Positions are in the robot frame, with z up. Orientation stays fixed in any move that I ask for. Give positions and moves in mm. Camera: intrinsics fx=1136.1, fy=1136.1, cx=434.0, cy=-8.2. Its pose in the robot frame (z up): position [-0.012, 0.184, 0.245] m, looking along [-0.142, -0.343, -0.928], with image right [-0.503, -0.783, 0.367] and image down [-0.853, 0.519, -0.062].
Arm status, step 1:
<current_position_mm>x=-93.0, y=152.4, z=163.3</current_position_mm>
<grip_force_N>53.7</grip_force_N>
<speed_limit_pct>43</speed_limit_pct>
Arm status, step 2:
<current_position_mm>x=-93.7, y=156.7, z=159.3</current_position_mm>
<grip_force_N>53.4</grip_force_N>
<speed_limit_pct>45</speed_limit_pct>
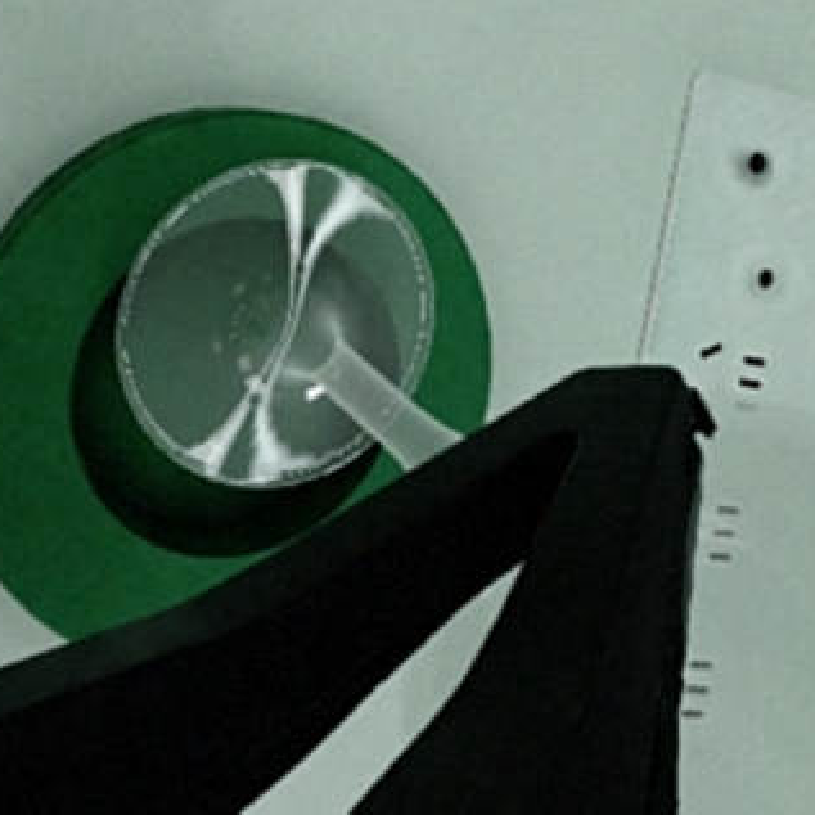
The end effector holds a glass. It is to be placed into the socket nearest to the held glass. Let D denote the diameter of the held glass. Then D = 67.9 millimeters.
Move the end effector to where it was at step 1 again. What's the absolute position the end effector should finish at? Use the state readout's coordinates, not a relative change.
x=-93.0, y=152.4, z=163.3

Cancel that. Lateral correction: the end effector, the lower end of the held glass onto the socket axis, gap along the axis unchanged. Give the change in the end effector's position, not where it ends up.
x=-11.6, y=13.0, z=0.0
